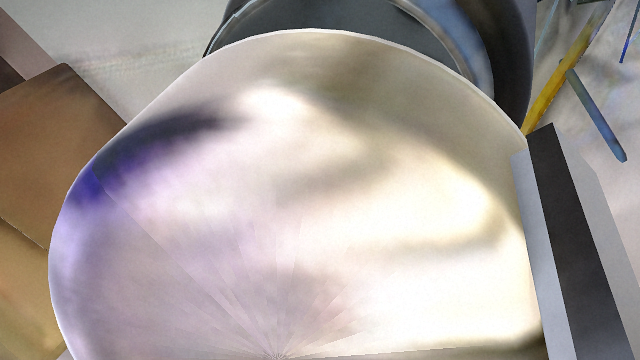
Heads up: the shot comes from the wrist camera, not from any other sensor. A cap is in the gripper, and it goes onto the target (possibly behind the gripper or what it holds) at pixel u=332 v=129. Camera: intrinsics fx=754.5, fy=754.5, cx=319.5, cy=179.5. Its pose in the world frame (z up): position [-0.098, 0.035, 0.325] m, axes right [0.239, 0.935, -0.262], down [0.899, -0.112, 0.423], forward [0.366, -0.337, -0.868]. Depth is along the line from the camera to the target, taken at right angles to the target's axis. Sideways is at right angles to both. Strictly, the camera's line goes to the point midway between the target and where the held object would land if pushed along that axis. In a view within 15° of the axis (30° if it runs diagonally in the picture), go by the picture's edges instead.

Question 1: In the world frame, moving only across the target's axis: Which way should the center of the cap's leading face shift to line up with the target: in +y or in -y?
-y
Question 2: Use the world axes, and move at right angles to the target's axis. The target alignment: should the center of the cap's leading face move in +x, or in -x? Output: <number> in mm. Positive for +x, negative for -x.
-6
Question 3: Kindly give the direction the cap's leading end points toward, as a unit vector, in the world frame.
[-0.09, 0.04, -0.99]
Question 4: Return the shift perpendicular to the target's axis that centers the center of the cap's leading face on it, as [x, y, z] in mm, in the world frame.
[-6.1, -7.5, 0.0]
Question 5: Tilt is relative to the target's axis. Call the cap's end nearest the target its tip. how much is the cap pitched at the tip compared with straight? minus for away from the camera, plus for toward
+6°
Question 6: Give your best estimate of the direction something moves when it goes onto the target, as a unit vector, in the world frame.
[0.00, 0.00, -1.00]
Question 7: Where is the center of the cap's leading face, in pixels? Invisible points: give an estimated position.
[334, 237]
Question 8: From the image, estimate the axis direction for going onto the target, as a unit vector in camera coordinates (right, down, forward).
[0.26, -0.42, 0.87]
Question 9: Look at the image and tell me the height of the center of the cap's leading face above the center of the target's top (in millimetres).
34 mm
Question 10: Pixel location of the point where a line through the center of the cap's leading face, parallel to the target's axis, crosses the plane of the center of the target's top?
[376, 153]
